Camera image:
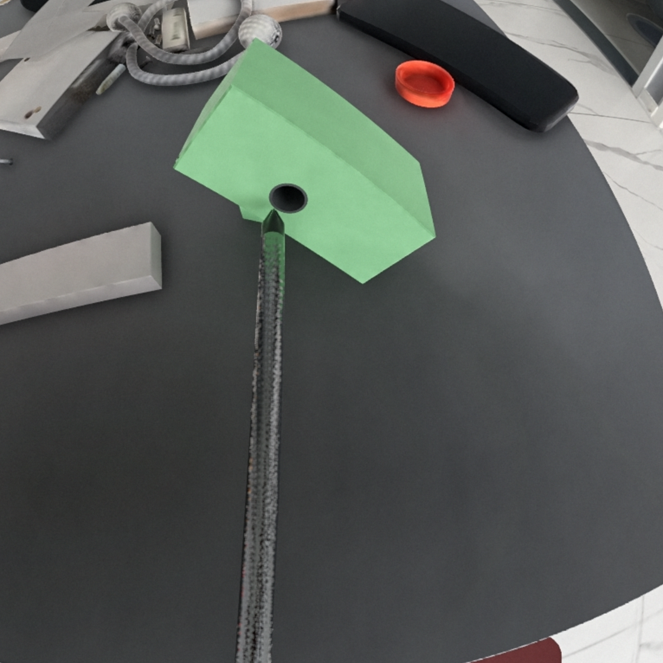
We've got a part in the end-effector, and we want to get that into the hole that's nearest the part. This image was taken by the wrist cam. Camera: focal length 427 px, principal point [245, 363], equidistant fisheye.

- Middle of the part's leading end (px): [273, 210]
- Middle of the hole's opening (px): [288, 198]
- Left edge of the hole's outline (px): [271, 195]
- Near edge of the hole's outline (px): [290, 185]
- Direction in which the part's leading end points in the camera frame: [0.06, -0.86, 0.50]
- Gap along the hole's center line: 2.7 mm
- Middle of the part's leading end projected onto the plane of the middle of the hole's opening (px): [274, 204]
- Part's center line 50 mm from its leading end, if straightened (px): [244, 371]

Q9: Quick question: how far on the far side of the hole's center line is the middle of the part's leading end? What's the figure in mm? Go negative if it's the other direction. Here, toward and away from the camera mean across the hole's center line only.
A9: 2.8

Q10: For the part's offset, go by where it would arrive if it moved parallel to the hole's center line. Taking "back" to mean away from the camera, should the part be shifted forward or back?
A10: forward

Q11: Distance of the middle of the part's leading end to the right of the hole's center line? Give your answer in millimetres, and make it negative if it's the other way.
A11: -3.3

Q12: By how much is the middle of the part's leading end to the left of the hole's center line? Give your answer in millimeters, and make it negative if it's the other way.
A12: 3.3

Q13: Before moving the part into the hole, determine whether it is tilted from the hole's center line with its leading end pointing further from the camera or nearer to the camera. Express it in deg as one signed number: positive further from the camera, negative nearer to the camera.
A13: 0.9

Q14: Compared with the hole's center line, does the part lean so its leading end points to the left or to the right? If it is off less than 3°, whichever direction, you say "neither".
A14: Left
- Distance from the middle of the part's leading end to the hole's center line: 4.4 mm
